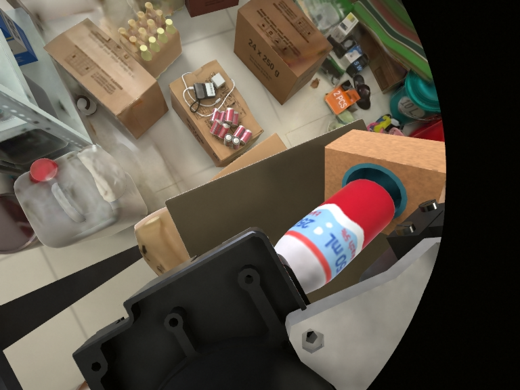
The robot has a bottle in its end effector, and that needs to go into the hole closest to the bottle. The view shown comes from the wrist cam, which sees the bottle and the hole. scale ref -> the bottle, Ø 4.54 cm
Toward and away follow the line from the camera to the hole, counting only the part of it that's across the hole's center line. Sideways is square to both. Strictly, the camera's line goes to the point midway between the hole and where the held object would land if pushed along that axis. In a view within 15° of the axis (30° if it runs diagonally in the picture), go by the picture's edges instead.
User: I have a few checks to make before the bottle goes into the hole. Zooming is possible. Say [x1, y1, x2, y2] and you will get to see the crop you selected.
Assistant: [250, 80, 430, 260]
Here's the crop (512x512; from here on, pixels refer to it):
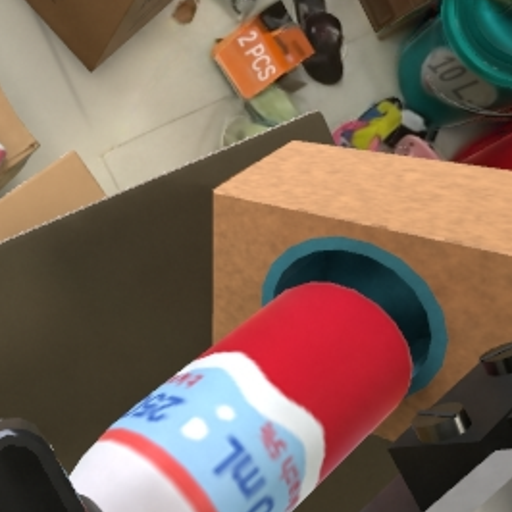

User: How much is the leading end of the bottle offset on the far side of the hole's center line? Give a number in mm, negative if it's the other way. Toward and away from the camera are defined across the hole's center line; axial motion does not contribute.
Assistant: +5

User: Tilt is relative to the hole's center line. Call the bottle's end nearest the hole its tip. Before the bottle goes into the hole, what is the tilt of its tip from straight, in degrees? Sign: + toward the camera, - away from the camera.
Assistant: +6°

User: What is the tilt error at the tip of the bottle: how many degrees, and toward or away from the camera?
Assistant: 6° toward the camera
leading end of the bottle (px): (342, 343)
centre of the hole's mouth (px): (345, 322)
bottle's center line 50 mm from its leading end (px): (236, 435)
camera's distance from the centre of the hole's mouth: 22.8 cm
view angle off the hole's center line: 39 degrees
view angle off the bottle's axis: 47 degrees
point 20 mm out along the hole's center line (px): (312, 354)
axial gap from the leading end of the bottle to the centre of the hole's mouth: 2 mm
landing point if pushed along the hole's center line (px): (345, 339)
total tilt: 7 degrees
